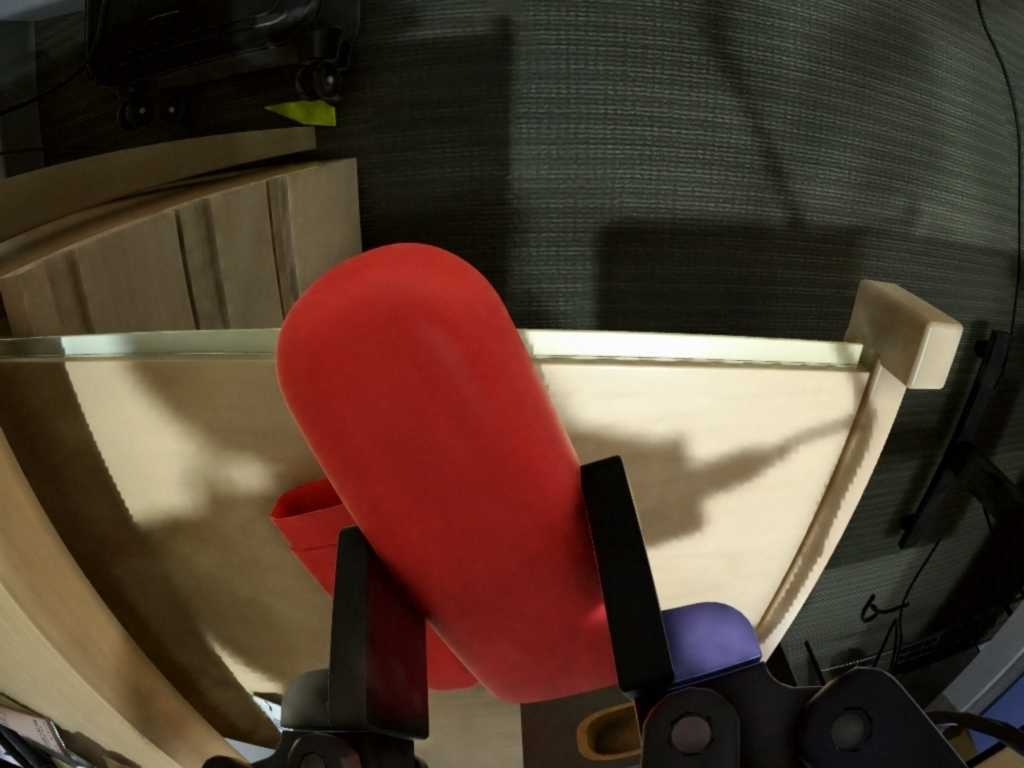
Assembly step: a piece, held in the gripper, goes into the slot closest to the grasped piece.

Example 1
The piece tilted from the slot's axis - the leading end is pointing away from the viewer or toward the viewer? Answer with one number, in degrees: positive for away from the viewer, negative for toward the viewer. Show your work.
Leading end at (567, 662)
50 mm back along its center line: (495, 544)
If it were straight, that would be at (493, 538)
The difference has a component of 6.5 px toward the viewer
At about 3.58 px/mm, that's 6.5 / 3.58 = 1.8 mm
Its rear end leans asin(1.8 / 50) = 2° that way, so its leading end points away from the viewer
So: +2

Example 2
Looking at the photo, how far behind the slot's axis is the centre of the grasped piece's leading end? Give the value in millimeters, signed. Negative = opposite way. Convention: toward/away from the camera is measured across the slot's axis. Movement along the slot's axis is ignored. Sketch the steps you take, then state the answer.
Leading end at (567, 662), slot at (637, 726)
Gap along the axis ≈ 95.0 mm
Pushed straight in, it lands at (632, 763)
Its miss has a component of 29.9 px toward the viewer
Scale that way ≈ 2.15 px/mm
Offset = 29.9 / 2.15 = 13.9 mm
So: -13.9

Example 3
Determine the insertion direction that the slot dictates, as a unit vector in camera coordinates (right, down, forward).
[0.35, 0.82, 0.45]

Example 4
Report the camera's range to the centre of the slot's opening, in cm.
22.6 cm

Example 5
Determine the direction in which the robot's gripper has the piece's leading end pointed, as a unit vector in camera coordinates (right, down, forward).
[0.34, 0.81, 0.48]

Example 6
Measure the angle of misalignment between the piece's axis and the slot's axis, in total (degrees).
2
